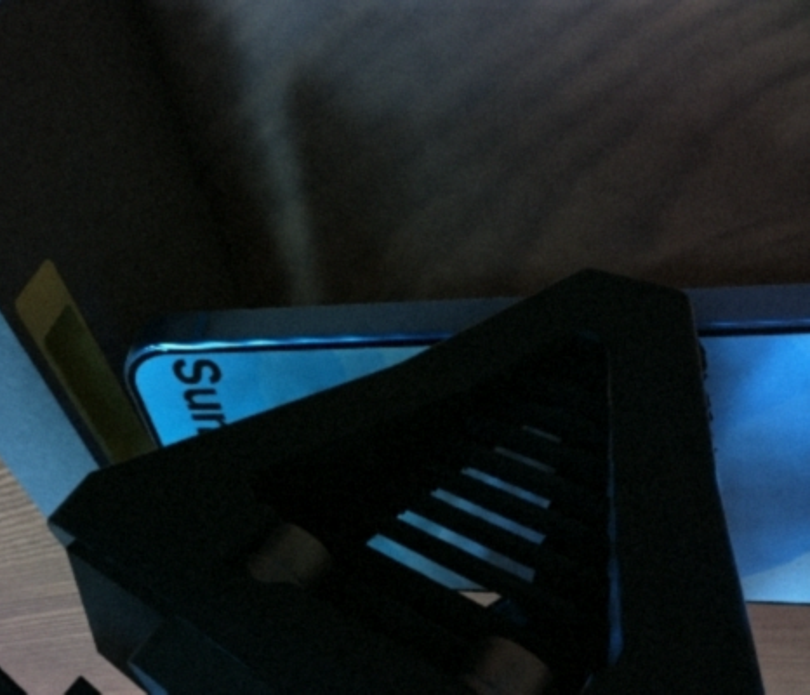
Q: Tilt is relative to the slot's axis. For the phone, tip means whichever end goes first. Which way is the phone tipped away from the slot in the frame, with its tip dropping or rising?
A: dropping

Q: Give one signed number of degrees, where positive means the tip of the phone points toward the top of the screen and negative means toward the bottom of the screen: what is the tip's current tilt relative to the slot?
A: -4

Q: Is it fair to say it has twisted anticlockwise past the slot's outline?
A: Yes

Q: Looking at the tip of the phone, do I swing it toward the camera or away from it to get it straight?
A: Away

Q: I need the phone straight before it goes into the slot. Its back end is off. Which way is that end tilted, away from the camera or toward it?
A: Away from the camera.
